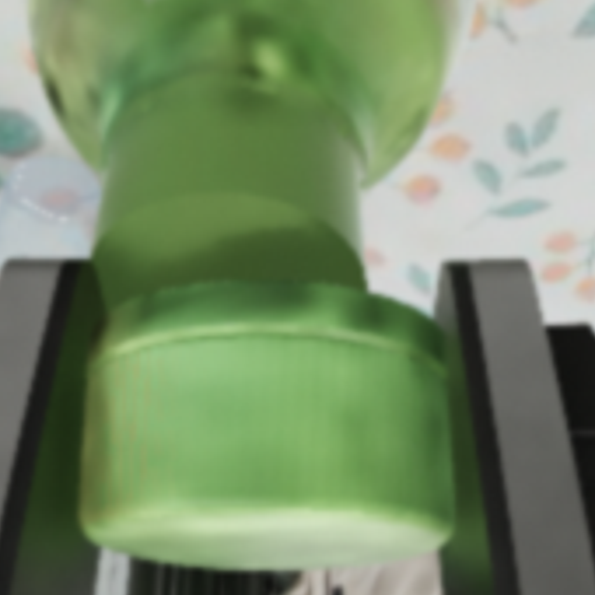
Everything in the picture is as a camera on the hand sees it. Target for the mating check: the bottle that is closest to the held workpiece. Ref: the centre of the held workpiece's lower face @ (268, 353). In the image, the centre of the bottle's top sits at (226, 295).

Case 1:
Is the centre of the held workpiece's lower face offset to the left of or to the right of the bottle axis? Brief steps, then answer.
Leading end at (268, 353), bottle at (226, 295)
Gap along the axis ≈ 6.1 mm
Pushed straight on, it lands at (269, 298)
Its miss has a component of 44.0 px to the right
Scale that way ≈ 11.21 px/mm
Offset = 44.0 / 11.21 = 3.9 mm
Answer: Right
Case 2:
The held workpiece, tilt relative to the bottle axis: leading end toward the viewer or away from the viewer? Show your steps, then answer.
Leading end at (268, 353)
10 mm back along its center line: (267, 466)
If it were straight, that would be at (265, 453)
The difference has a component of 17.0 px away from the viewer
At about 6.22 px/mm, that's 17.0 / 6.22 = 2.7 mm
Its tail end leans asin(2.7 / 10) = 16° that way, so its leading end points toward the viewer
Answer: Toward
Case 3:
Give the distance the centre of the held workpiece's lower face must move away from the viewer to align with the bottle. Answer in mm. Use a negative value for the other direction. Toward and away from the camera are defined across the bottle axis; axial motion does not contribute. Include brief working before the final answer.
Leading end at (268, 353), bottle at (226, 295)
Gap along the axis ≈ 6.1 mm
Pushed straight on, it lands at (269, 298)
Its miss has a component of 1.2 px away from the viewer
Scale that way ≈ 7.18 px/mm
Offset = 1.2 / 7.18 = 0.2 mm
Answer: -0.2
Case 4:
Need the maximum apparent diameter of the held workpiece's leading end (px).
357 px
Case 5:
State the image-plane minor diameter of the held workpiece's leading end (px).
129 px
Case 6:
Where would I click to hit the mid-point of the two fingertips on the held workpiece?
(267, 386)
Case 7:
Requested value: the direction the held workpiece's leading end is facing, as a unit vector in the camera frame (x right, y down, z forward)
[0.00, -0.84, 0.54]
